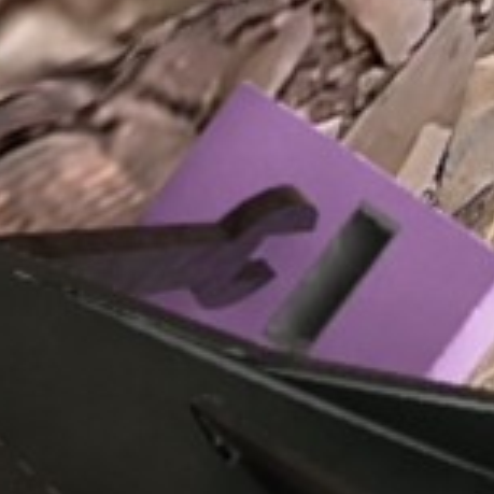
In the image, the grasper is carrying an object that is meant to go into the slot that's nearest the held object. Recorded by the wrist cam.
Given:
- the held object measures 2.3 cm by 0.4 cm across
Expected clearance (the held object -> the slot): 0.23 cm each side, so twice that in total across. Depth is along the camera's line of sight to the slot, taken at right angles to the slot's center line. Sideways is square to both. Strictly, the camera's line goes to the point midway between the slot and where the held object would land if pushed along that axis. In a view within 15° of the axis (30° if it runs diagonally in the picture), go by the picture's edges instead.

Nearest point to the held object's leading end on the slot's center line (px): (300, 264)
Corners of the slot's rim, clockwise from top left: (358, 206), (395, 233), (301, 357), (267, 327)
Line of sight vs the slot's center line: 22°
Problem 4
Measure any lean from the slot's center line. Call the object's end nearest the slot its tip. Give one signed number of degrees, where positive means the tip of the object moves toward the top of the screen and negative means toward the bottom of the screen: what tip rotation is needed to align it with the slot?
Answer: -19
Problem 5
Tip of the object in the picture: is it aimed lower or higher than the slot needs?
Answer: higher
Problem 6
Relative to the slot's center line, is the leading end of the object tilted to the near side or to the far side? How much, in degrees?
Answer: Near side, 1°
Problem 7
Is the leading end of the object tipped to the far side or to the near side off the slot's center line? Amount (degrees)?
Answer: Near side, 1°
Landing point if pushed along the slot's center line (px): (319, 264)
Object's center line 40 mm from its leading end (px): (108, 265)
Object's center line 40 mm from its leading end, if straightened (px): (158, 167)
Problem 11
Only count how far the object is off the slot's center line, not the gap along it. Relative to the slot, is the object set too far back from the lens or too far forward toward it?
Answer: Too far back from the lens, 3.6 mm.
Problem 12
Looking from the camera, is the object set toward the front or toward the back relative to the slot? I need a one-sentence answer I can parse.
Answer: It is set toward the back.
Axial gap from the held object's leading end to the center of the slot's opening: 15.2 mm
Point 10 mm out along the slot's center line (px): (311, 270)
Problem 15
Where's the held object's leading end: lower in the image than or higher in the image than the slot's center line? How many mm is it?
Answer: Higher, 1.7 mm
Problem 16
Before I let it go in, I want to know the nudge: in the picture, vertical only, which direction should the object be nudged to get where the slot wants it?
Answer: Down
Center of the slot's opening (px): (330, 281)
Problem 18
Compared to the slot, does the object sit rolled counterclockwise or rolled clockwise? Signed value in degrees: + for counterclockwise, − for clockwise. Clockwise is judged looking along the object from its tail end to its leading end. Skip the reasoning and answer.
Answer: -11
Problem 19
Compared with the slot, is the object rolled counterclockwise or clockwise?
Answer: Clockwise
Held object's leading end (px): (288, 245)
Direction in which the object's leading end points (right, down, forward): [0.56, -0.05, 0.83]
